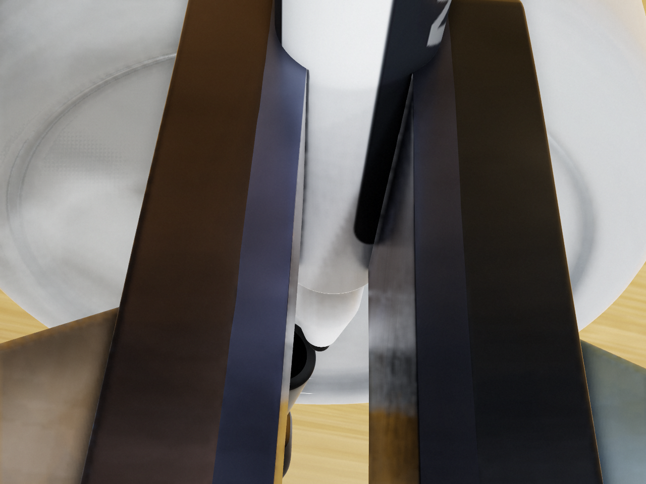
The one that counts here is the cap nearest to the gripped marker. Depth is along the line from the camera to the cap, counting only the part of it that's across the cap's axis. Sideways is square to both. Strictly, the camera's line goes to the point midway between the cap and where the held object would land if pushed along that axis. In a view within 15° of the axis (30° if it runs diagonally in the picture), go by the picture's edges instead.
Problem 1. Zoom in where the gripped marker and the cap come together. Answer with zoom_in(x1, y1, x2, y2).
zoom_in(150, 154, 480, 484)
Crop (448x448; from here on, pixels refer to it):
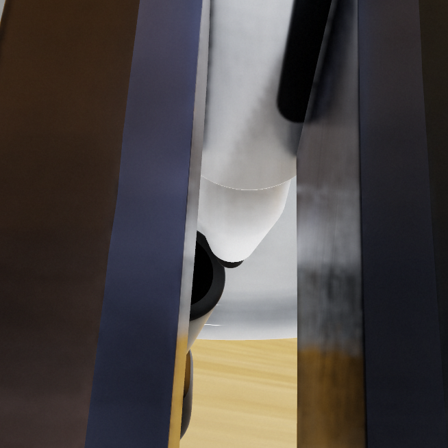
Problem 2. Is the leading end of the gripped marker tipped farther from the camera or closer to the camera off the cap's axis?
farther
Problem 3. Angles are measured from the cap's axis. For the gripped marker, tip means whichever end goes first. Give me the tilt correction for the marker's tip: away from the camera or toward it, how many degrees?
Toward the camera, 8°
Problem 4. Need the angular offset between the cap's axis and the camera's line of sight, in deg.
30
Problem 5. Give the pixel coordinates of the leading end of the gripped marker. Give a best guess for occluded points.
[229, 263]
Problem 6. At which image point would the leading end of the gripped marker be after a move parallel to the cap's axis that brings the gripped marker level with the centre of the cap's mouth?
[211, 293]
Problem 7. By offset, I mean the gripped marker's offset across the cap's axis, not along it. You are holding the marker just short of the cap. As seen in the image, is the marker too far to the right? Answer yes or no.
Yes
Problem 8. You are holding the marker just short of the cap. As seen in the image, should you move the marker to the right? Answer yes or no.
No
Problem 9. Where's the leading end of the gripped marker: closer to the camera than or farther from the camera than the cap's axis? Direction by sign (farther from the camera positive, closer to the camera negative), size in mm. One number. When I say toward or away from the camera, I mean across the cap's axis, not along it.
0
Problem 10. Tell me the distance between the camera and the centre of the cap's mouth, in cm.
8.8 cm
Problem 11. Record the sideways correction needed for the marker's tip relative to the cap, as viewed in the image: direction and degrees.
Left, 10°
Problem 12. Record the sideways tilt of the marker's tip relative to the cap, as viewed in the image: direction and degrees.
Right, 10°
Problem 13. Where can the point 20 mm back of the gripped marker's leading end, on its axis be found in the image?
[245, 135]
